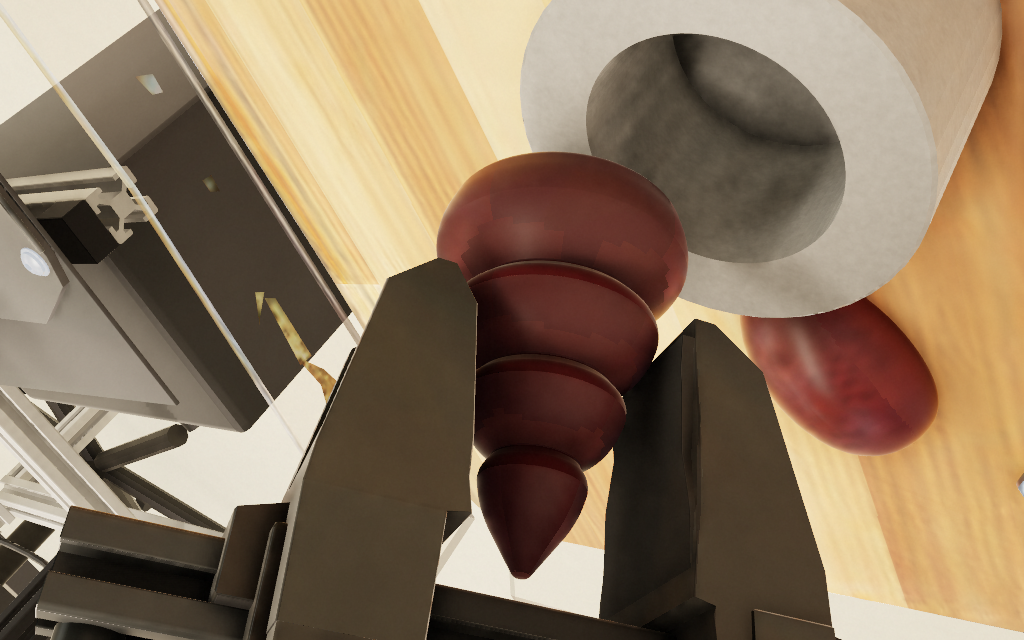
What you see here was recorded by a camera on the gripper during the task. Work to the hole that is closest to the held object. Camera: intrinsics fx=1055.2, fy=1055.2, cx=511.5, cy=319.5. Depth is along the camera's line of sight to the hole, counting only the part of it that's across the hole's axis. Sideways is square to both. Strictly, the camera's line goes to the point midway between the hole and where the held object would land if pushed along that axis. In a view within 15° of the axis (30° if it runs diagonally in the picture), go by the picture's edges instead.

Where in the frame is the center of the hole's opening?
(708, 156)
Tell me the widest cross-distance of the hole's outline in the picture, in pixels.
276 px
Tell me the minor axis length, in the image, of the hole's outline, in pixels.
209 px
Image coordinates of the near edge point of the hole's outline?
(780, 65)
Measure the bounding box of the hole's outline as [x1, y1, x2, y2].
[586, 33, 845, 263]
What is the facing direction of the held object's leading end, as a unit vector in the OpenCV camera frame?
[0.13, -0.85, 0.51]
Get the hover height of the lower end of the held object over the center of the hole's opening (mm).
16.3 mm
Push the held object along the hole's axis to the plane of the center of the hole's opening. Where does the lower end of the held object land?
(617, 147)
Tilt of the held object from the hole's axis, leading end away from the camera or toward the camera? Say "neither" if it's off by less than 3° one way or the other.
neither
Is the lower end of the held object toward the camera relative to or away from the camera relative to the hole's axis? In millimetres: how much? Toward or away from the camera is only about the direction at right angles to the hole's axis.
away, 9.0 mm
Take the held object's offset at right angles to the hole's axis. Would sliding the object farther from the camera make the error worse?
Yes
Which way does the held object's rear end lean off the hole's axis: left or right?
right
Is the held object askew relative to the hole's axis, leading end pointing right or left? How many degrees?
left, 23.8°
